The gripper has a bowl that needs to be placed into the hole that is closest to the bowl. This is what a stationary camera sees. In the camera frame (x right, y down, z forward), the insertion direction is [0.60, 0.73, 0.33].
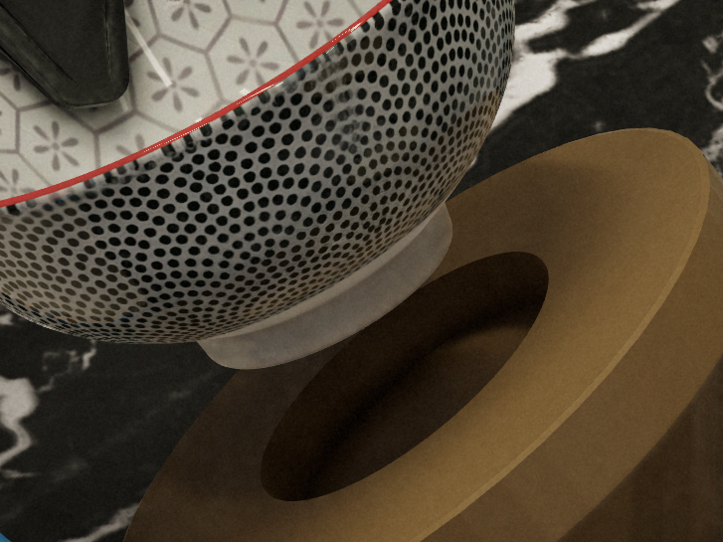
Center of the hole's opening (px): (402, 374)
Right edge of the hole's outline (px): (541, 259)
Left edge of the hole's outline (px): (263, 489)
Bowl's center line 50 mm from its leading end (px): (197, 52)
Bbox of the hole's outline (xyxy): [260, 252, 548, 501]
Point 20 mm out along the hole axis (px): (334, 292)
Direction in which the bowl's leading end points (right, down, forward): [0.45, 0.81, 0.37]
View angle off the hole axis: 70°
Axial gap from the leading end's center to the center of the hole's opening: 20.6 mm
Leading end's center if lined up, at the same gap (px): (332, 289)
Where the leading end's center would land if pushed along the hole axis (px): (401, 375)

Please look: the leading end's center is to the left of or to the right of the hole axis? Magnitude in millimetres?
Left, 0.3 mm

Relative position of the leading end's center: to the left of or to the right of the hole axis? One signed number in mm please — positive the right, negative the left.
-0.3

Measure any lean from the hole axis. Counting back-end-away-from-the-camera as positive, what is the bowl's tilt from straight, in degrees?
-3 degrees

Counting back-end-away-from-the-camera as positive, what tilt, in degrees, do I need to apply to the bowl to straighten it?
3 degrees
